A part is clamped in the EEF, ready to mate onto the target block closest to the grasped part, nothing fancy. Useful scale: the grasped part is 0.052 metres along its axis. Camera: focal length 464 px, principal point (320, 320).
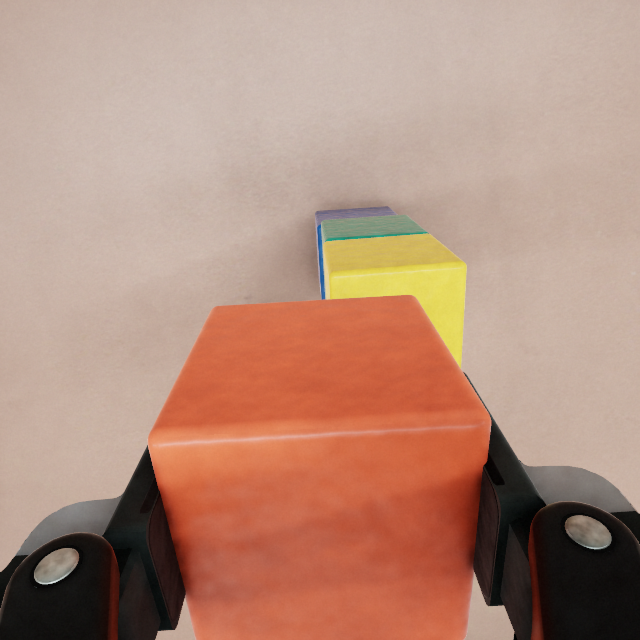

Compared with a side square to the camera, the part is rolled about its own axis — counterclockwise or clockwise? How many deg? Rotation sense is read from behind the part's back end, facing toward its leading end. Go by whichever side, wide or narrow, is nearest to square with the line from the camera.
Counterclockwise, 1°
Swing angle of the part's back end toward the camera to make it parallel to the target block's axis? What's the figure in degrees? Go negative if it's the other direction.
0
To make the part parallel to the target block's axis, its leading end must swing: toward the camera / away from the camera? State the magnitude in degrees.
0°
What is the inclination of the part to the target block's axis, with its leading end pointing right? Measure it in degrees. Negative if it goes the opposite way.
1
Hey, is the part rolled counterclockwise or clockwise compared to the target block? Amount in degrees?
Clockwise, 1°
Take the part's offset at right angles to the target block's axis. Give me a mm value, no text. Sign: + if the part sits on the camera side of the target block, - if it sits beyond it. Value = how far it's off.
16.3
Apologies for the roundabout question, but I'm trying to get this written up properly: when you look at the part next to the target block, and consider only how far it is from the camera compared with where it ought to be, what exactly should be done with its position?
Move it farther from the camera
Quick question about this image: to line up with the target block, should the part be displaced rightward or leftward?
It should be displaced rightward.
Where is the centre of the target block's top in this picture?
(399, 329)
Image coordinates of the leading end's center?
(319, 387)
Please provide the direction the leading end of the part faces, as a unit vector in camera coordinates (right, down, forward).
[-0.03, -0.40, 0.92]
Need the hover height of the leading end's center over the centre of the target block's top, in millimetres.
53.4 mm
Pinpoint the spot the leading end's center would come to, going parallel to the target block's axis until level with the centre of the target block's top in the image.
(314, 312)
